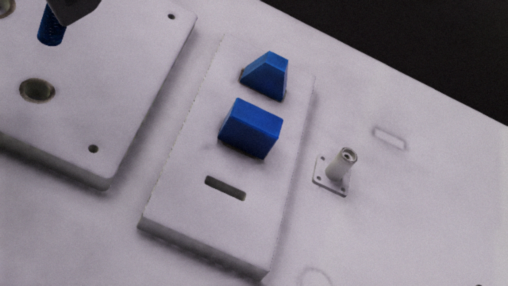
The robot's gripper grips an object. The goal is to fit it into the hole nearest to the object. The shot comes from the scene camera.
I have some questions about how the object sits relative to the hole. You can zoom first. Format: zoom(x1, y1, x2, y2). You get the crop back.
zoom(0, 0, 160, 160)
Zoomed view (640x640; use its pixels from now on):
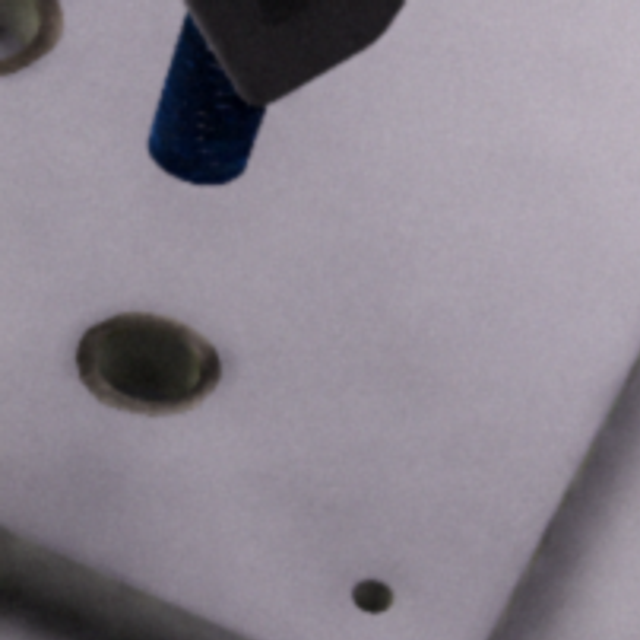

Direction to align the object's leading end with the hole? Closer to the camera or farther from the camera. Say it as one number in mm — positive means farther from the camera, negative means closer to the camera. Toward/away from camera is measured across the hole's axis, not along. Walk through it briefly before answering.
Bottom at (197, 153), hole at (148, 363)
Gap along the axis ≈ 28.9 mm
Pushed straight in, it lands at (153, 377)
Its miss has a component of 12.8 px closer to the camera
Scale that way ≈ 7.98 px/mm
Offset = 12.8 / 7.98 = 1.6 mm
Answer: +1.6

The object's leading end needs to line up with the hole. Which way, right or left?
left

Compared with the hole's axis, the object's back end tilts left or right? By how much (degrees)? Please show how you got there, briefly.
Bottom at (197, 153)
10 mm back along its center line: (225, 65)
If it were straight, that would be at (214, 64)
The difference has a component of 11.2 px right
At about 13.03 px/mm, that's 11.2 / 13.03 = 0.9 mm
Its back end leans asin(0.9 / 10) = 5° that way, so its bottom points left
Answer: 5 deg right
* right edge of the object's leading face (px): (246, 167)
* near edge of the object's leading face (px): (191, 185)
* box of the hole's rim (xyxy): [95, 325, 200, 401]
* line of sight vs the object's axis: 49 deg
